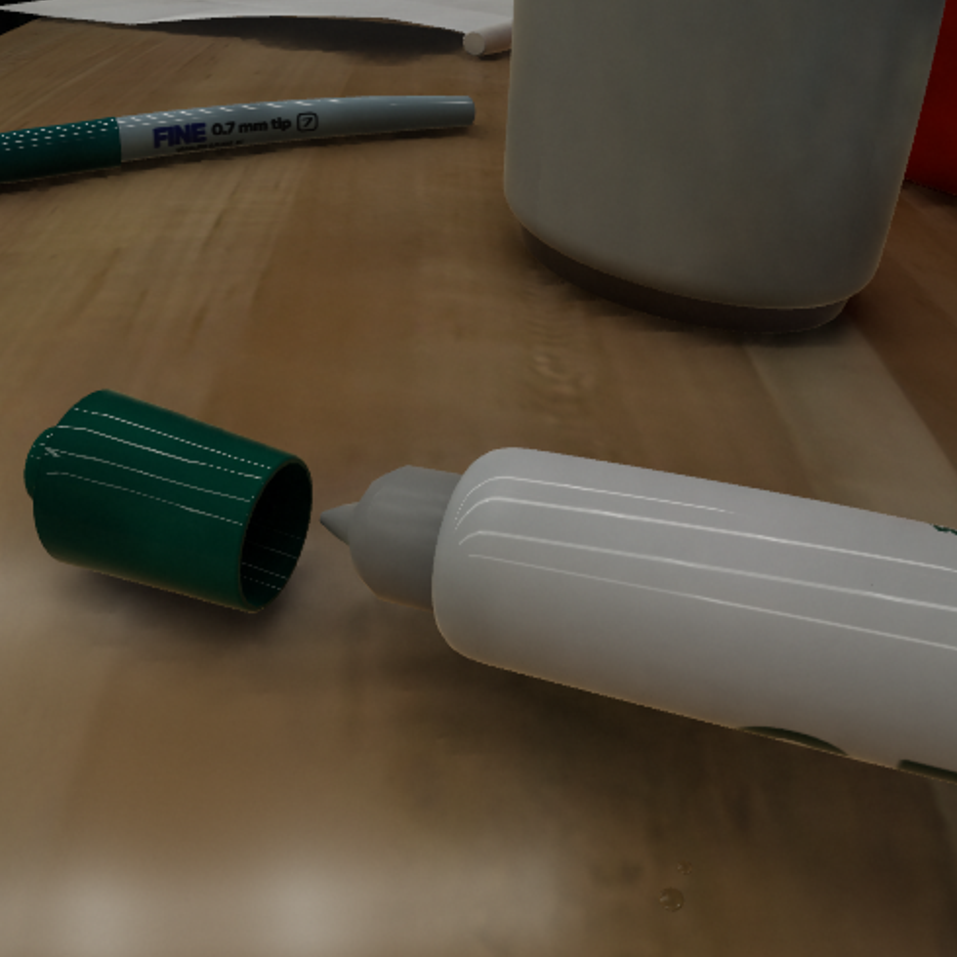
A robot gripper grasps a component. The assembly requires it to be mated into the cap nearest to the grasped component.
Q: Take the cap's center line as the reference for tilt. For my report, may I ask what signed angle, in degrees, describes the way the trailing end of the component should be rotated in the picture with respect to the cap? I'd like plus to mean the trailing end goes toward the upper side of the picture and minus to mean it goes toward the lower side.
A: -4°
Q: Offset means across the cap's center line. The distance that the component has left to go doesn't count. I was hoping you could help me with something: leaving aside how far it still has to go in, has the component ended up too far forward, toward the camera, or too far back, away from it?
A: forward
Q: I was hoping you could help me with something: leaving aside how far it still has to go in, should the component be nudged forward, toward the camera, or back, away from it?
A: back
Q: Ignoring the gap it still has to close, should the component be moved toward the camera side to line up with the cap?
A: No
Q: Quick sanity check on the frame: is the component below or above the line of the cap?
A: Above
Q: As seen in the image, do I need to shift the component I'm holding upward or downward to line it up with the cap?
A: downward
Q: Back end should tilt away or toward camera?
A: away
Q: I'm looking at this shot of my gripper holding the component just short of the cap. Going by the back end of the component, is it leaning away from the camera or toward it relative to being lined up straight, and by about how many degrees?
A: Toward the camera, 12°
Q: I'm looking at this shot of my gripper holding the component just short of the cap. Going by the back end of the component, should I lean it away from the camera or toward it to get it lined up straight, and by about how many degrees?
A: Away from the camera, 12°
